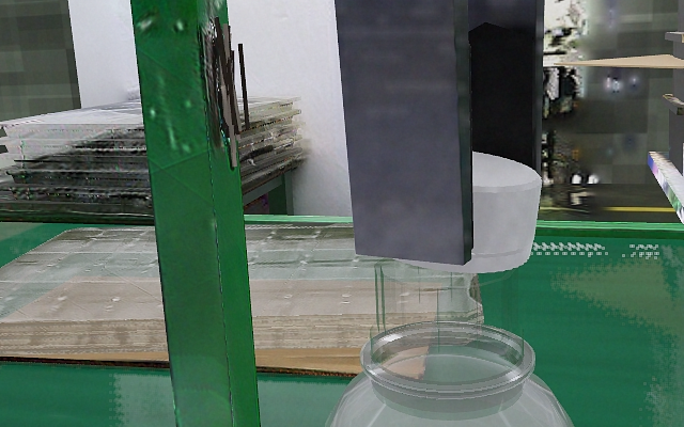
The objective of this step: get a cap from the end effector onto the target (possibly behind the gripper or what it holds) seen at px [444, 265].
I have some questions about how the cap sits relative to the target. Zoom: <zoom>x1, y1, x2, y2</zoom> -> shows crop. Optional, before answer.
<zoom>350, 80, 630, 360</zoom>
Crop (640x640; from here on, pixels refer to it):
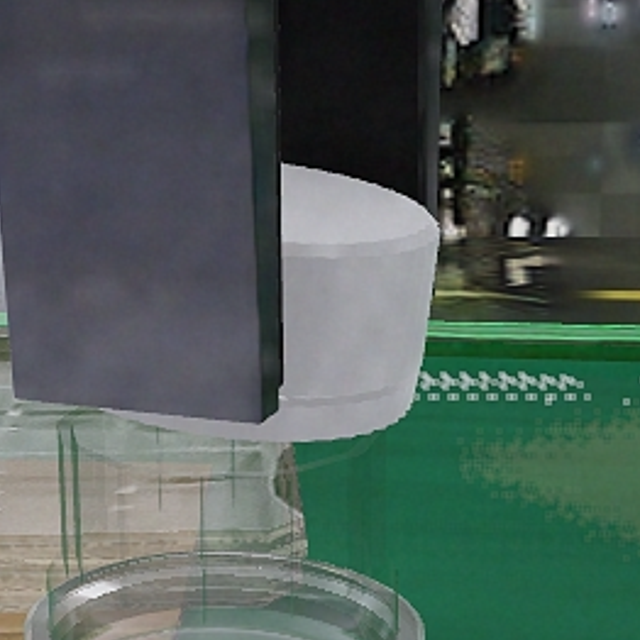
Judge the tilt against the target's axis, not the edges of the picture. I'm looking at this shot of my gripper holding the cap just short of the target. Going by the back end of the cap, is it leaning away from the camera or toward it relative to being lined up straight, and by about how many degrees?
Toward the camera, 2.5°
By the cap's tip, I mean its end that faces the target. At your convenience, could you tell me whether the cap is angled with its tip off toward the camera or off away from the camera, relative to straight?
Away
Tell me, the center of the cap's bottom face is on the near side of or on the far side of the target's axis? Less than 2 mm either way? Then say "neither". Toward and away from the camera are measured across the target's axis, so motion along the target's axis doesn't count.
neither
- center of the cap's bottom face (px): [220, 372]
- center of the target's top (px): [218, 424]
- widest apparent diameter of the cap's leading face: 384 px
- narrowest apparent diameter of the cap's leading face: 119 px
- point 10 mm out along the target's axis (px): [216, 329]
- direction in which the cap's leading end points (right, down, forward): [-0.08, 0.95, 0.29]
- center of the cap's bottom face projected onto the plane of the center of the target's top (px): [221, 423]
